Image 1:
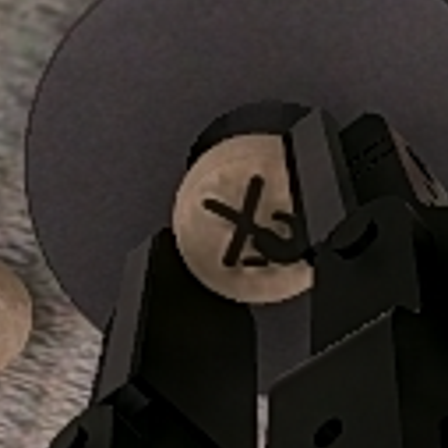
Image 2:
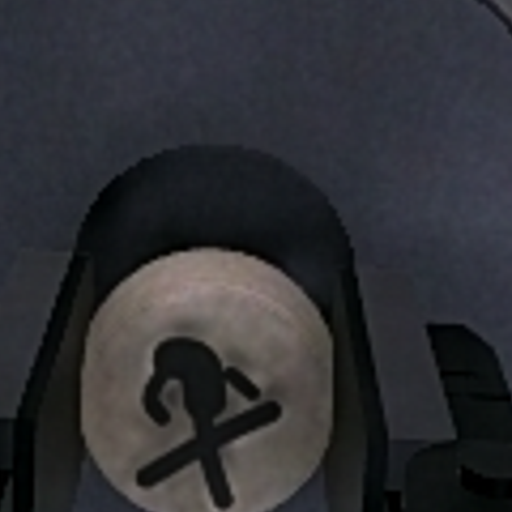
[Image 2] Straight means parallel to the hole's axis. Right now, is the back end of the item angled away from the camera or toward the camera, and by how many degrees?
Toward the camera, 4.2 degrees
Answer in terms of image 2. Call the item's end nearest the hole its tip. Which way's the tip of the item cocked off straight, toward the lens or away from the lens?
Away
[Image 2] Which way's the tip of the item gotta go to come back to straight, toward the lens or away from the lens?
Toward
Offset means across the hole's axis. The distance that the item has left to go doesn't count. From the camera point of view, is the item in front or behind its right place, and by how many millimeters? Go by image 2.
Behind, 3.2 mm
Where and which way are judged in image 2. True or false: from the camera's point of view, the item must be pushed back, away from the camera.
False
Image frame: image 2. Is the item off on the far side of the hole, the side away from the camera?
Yes
